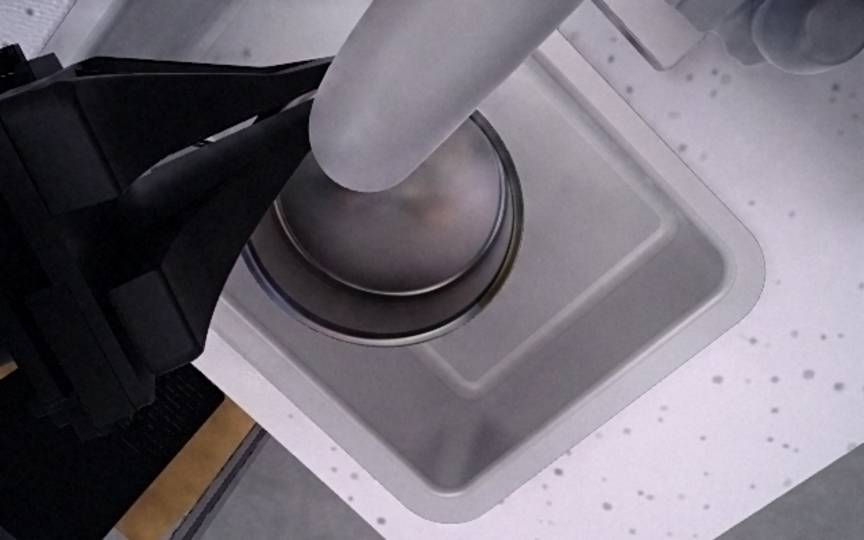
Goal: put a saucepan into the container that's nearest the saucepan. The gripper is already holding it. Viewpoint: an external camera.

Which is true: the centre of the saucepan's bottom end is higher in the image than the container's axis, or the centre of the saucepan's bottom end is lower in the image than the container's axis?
Higher
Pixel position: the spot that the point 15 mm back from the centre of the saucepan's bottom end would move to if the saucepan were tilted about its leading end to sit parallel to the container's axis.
(377, 199)
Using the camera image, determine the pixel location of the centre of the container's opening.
(373, 194)
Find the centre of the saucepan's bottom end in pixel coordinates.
(387, 189)
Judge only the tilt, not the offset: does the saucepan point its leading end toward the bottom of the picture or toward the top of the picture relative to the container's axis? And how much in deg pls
Up, 6 degrees
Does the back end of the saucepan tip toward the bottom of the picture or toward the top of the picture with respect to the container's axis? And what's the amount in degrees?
Down, 6 degrees
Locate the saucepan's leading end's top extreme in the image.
(383, 69)
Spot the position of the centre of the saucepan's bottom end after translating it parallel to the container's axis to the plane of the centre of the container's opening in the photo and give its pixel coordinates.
(397, 179)
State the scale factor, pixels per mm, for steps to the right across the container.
2.5
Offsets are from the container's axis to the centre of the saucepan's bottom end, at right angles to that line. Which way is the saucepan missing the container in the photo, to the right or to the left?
It's missing it to the right.
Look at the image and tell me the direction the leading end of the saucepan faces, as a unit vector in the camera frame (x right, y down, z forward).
[0.09, -0.41, 0.91]
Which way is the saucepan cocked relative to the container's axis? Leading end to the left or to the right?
Left
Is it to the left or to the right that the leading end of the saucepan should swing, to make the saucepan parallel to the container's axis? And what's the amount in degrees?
Right, 4 degrees
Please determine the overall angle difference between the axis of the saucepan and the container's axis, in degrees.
7 degrees
